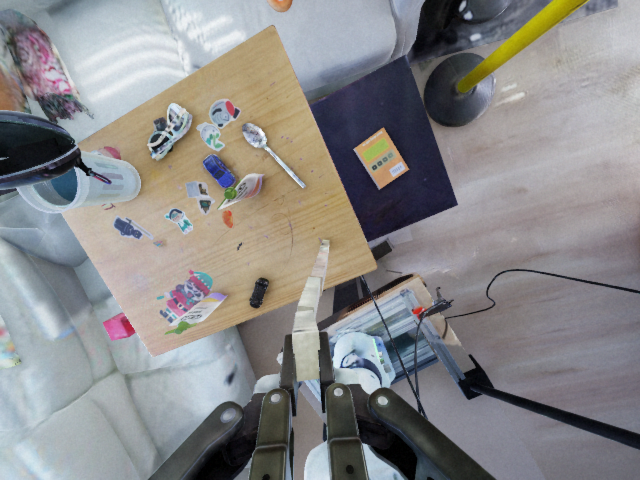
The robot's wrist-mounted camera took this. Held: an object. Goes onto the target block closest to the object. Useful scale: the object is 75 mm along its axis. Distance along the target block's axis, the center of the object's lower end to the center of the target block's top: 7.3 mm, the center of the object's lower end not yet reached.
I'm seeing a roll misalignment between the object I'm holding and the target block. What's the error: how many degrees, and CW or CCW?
8° CCW
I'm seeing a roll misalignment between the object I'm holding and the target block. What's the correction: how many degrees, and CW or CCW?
8° CW
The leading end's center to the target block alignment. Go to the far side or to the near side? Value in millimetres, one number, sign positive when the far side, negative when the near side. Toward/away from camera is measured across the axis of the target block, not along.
-1.4
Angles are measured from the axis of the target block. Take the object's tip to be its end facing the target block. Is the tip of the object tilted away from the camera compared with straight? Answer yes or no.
yes
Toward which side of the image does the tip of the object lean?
Left
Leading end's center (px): [305, 325]
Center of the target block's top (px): [305, 319]
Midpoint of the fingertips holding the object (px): [307, 345]
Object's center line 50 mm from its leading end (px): [306, 343]
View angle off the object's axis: 13 deg
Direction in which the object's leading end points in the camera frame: [-0.08, 0.12, 0.99]
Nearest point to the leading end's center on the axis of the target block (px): [304, 323]
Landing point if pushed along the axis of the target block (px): [306, 321]
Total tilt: 21 deg
